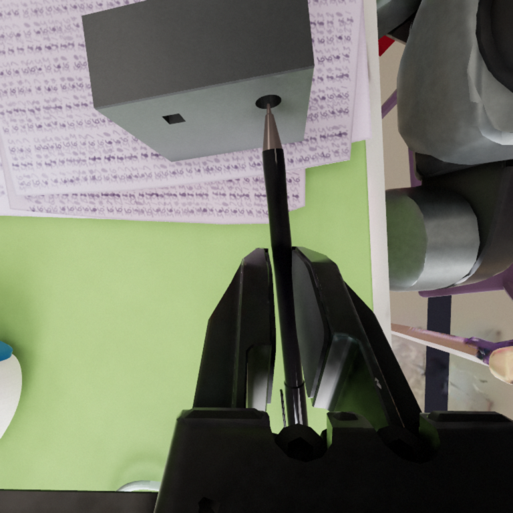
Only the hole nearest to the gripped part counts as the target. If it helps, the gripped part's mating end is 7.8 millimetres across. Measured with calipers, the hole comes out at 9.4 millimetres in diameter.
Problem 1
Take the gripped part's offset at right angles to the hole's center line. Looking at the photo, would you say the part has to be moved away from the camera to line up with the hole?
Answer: Yes

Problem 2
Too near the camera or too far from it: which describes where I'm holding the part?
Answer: Too near the camera.

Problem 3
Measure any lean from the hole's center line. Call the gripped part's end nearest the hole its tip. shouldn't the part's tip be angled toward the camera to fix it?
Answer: no

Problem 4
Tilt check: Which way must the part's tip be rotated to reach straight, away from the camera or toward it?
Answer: The tip must be rotated 8° away from the camera.

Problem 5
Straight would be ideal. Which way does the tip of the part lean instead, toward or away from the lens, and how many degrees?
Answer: Toward the lens, 8°
